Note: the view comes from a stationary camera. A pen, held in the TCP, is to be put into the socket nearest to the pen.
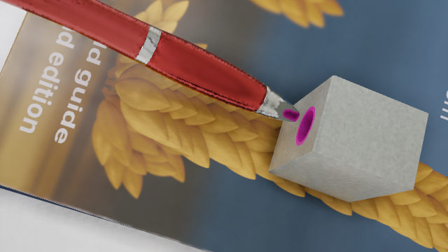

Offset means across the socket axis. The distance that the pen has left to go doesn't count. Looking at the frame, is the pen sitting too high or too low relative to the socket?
Too high
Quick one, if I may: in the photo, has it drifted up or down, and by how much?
Up, 1.8 mm
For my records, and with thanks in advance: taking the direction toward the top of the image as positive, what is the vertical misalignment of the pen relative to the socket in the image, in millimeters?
+1.8 mm
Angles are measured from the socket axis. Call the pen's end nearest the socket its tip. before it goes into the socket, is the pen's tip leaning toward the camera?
no
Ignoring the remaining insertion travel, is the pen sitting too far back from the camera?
Yes.
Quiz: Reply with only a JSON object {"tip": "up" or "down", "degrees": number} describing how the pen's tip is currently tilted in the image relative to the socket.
{"tip": "down", "degrees": 4}
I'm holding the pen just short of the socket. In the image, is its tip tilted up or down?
Down
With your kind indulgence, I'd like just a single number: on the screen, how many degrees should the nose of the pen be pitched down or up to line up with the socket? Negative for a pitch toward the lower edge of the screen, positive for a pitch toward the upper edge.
+4°
